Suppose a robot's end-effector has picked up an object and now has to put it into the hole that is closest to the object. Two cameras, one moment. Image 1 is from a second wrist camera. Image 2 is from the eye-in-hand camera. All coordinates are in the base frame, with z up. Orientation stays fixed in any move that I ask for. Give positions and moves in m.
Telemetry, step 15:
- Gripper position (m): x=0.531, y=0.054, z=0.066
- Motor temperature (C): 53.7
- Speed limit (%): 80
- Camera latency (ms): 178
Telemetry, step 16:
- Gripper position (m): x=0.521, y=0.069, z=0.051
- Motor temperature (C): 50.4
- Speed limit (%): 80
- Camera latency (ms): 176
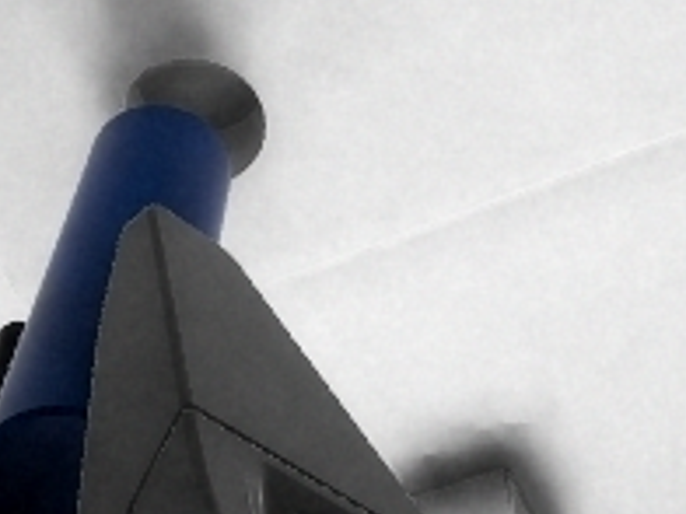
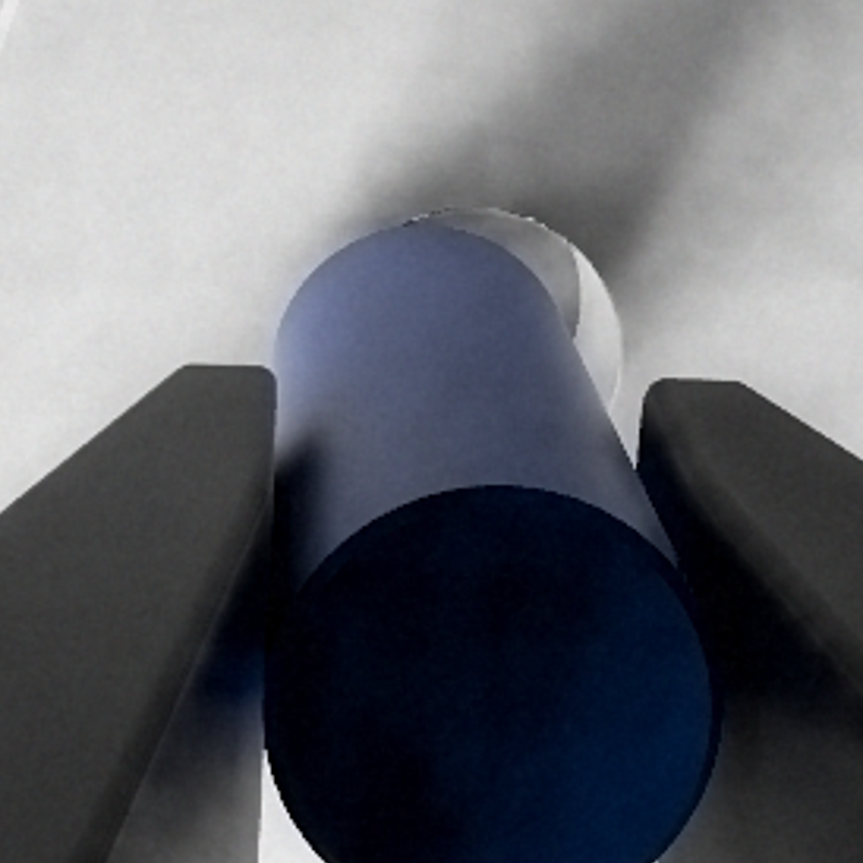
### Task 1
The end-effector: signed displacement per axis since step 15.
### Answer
x=-0.010, y=0.015, z=-0.015
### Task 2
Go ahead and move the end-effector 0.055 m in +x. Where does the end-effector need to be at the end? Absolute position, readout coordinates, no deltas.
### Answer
x=0.576, y=0.069, z=0.051
